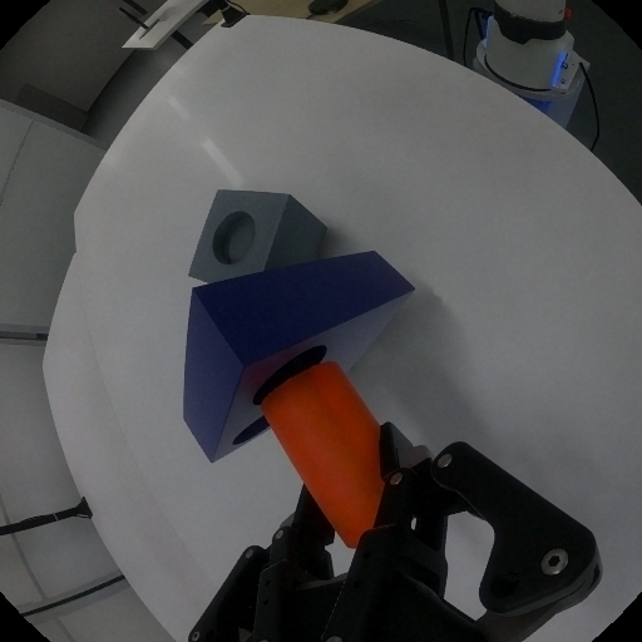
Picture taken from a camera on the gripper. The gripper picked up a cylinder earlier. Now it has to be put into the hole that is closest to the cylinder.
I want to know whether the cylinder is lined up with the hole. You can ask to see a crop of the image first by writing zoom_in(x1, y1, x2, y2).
zoom_in(240, 280, 500, 540)
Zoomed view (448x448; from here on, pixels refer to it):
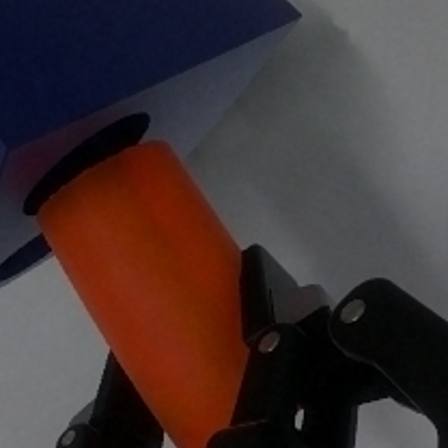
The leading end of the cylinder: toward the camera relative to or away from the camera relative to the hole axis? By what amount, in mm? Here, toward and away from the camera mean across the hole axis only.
Unclear from this view: somewhere between 1 mm toward and 10 mm away. A closer look or another angle would help.
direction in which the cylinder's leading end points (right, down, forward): [-0.52, -0.76, 0.40]
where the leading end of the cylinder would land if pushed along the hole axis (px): (91, 168)
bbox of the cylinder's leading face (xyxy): [35, 139, 169, 224]
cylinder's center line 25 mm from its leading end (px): (148, 256)
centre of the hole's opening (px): (88, 166)
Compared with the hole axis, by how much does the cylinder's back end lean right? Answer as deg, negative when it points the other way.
-7
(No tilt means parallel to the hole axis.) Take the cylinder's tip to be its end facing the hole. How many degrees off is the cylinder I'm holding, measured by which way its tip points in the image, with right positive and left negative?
7°
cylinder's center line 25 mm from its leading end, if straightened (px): (158, 250)
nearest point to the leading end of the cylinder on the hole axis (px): (101, 183)
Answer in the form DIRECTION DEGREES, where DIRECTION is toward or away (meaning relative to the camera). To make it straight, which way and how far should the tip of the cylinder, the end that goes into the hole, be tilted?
toward 3
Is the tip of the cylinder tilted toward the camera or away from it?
away
